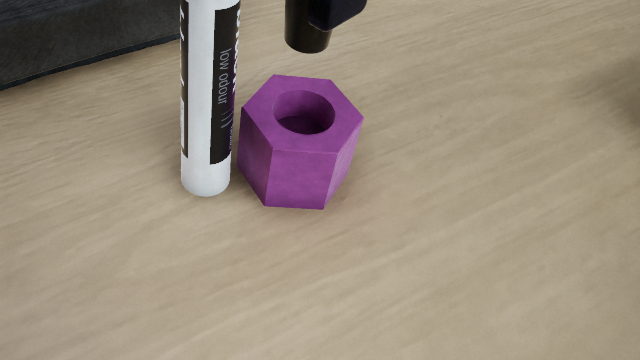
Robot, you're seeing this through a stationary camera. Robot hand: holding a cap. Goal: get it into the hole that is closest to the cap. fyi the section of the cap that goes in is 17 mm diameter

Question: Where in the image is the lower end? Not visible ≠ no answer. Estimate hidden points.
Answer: (306, 39)
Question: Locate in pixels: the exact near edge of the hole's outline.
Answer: (299, 134)
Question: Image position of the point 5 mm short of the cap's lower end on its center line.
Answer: (308, 27)
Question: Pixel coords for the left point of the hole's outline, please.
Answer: (272, 105)
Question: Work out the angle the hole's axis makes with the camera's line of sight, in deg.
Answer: 47
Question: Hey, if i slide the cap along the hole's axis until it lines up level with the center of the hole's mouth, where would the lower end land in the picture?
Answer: (296, 96)
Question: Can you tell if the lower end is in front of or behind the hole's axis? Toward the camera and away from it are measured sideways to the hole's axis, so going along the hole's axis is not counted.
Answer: Behind
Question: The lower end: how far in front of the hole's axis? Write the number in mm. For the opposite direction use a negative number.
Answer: -7.0
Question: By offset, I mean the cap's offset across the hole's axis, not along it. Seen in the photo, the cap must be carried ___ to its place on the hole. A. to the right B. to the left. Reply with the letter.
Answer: A
